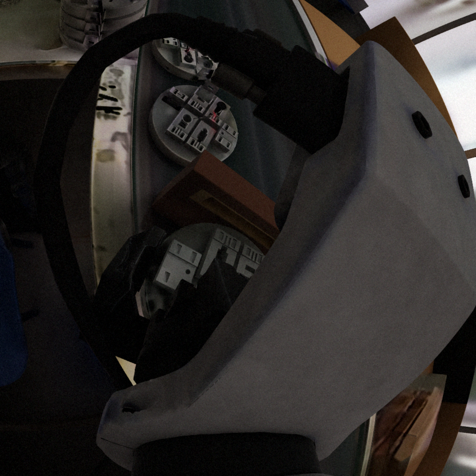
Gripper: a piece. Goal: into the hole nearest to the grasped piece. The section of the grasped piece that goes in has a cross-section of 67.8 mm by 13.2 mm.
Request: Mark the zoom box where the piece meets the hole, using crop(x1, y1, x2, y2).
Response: crop(170, 140, 330, 300)
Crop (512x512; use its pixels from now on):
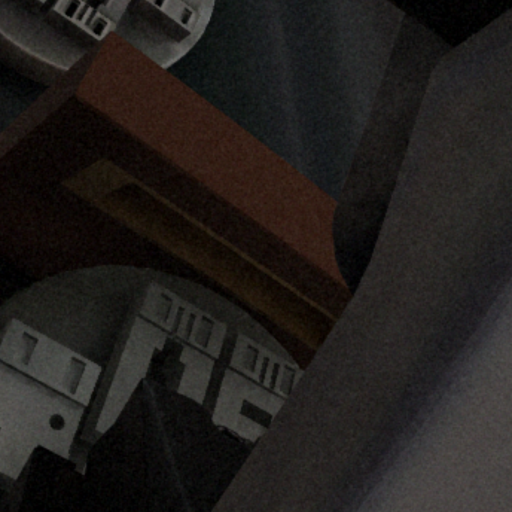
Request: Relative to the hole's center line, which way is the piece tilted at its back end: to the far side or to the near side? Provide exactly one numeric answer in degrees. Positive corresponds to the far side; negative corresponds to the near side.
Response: -14
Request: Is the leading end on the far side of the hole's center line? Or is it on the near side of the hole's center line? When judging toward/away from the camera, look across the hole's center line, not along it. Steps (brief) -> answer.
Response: Leading end at (211, 307), hole at (234, 273)
Gap along the axis ≈ 4.2 mm
Pushed straight in, it lands at (217, 292)
Its miss has a component of 24.0 px to the far side
Scale that way ≈ 1.63 px/mm
Offset = 24.0 / 1.63 = 14.7 mm
Answer: Far side
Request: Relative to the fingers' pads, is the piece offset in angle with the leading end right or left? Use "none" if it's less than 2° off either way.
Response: none
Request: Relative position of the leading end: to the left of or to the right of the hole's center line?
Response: Left
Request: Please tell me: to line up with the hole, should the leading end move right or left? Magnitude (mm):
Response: Right, 2.1 mm
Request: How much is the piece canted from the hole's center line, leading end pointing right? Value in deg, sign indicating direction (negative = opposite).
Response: -4
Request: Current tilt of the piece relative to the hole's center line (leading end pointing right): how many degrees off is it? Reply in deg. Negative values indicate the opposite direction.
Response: -4
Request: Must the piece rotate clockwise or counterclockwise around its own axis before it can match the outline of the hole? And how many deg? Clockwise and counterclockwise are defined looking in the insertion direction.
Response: Clockwise, 7°
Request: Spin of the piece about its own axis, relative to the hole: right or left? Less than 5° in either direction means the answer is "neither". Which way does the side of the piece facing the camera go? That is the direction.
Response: Left
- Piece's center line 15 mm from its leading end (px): (196, 355)
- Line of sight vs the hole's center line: 66°
